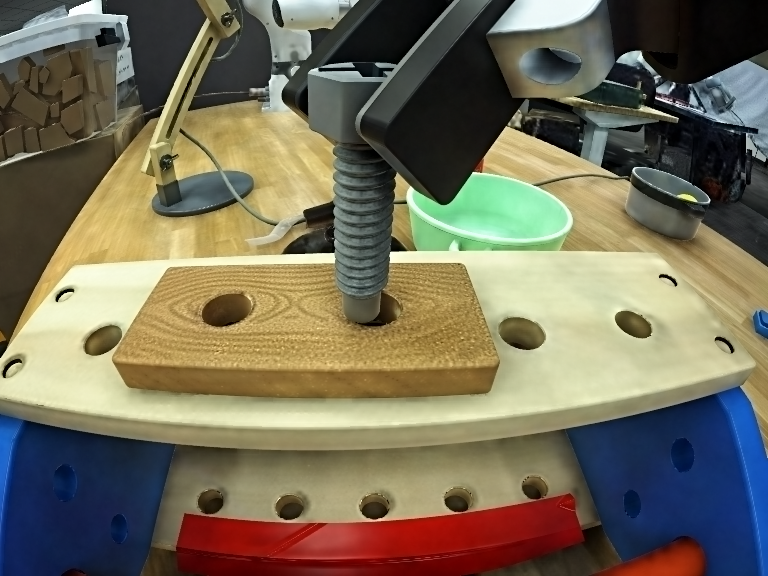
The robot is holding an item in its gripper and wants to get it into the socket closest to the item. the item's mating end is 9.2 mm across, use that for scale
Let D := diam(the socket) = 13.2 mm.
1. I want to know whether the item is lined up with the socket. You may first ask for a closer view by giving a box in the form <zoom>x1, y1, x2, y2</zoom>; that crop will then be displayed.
<zoom>230, 160, 450, 380</zoom>
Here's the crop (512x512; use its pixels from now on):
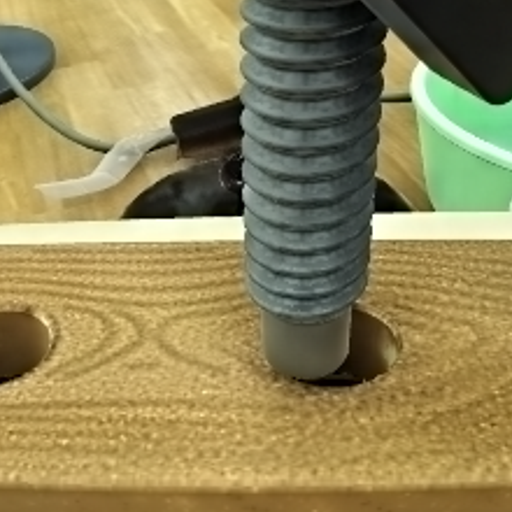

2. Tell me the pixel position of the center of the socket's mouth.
(334, 341)

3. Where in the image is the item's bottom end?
(305, 350)

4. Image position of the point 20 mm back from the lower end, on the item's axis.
(309, 179)

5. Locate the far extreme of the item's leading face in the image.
(305, 321)

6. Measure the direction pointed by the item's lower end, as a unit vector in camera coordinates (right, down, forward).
[-0.05, 0.76, 0.65]

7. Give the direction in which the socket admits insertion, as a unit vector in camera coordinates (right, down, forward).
[-0.02, 0.81, 0.59]

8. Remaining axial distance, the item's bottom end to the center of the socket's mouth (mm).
2 mm

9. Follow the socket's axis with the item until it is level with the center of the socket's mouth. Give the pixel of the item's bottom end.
(305, 366)

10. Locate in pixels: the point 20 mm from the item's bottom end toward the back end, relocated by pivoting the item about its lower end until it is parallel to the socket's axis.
(301, 168)

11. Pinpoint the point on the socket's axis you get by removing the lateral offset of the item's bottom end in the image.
(334, 325)

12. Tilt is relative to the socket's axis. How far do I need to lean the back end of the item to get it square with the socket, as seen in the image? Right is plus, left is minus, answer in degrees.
-2°

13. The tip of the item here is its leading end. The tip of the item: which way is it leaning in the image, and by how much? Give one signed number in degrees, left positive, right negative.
2°

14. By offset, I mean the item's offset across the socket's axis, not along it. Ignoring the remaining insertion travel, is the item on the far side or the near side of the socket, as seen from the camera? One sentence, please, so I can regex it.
It is on the near side.

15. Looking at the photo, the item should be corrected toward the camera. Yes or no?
No

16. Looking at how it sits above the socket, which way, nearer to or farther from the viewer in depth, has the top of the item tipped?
Toward the viewer

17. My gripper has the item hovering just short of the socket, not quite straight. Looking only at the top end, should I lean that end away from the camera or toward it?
Away from the camera.

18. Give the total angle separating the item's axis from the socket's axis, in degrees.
5°
